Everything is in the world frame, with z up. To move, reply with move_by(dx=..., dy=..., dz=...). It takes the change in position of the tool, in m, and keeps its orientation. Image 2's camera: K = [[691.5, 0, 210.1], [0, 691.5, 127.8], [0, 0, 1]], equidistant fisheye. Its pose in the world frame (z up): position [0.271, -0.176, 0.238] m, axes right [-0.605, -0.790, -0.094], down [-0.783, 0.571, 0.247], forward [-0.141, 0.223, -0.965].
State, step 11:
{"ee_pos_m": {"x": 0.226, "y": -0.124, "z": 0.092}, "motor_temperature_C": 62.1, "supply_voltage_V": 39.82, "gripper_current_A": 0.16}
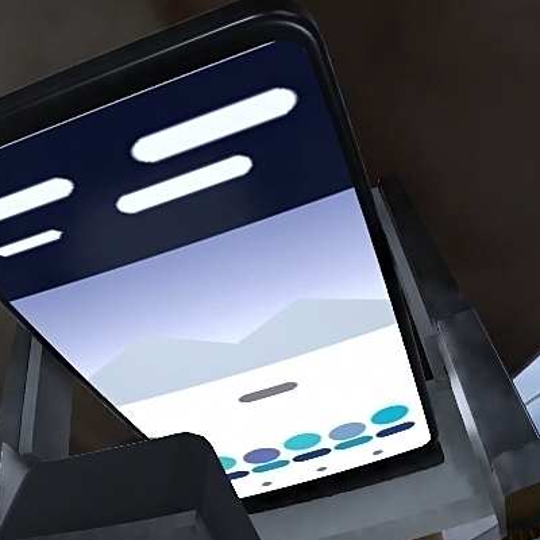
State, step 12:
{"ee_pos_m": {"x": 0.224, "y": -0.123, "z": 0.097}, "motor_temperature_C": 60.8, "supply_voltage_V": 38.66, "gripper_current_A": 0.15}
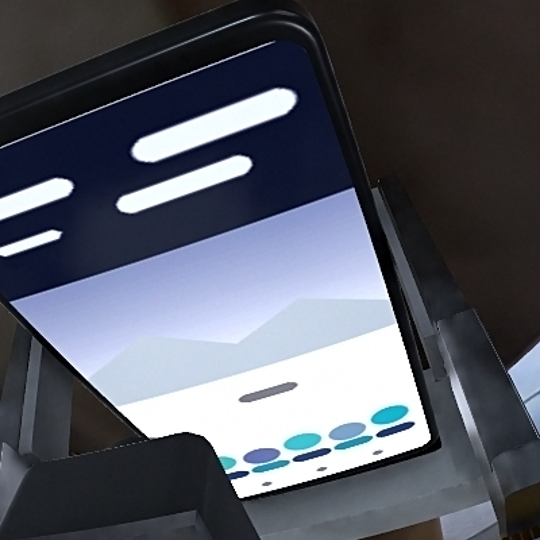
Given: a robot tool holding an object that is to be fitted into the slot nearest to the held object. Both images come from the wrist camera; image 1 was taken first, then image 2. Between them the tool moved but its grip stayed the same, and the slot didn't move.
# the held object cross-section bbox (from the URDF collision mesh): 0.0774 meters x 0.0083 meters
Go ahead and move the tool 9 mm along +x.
move_by(dx=0.009, dy=0.000, dz=0.000)
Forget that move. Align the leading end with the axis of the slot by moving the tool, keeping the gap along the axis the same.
move_by(dx=0.001, dy=0.000, dz=-0.001)
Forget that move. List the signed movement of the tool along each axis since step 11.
{"x": -0.002, "y": 0.001, "z": 0.005}
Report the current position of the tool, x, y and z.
{"x": 0.224, "y": -0.123, "z": 0.097}
